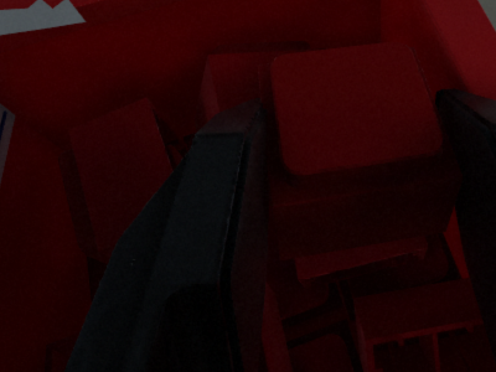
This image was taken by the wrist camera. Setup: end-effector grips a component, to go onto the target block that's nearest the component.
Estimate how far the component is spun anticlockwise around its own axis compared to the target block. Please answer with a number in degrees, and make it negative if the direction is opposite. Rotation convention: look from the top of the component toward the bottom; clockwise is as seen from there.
-2
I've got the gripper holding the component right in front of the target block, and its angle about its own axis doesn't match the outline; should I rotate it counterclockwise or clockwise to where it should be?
Rotate it 2° counterclockwise.
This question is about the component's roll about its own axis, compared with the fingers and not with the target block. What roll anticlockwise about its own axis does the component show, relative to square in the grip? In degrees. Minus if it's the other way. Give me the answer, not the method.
7
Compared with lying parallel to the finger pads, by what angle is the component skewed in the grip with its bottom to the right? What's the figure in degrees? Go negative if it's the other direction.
0
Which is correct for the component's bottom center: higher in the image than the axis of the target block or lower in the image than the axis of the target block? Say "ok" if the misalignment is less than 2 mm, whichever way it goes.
Higher
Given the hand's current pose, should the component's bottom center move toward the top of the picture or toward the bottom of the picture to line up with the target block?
Down
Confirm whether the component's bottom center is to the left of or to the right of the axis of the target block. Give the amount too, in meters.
0.0001 m right
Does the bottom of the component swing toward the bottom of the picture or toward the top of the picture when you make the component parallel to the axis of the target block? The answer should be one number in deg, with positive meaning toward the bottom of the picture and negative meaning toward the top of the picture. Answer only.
-14
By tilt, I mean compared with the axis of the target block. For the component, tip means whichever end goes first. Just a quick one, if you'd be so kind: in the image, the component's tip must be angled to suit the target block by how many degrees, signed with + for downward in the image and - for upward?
-14°
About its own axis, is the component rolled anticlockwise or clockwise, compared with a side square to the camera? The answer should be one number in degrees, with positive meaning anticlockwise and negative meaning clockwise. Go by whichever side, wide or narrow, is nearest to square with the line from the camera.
12
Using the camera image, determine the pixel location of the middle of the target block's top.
(354, 223)
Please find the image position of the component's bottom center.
(350, 174)
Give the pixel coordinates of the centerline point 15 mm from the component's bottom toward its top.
(351, 129)
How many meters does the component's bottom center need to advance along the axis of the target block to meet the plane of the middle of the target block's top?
Hard to tell from nearly end-on: probably 0.0170 to 0.0320 m. A look from the side would settle it.
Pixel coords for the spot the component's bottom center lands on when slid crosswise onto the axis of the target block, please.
(349, 192)
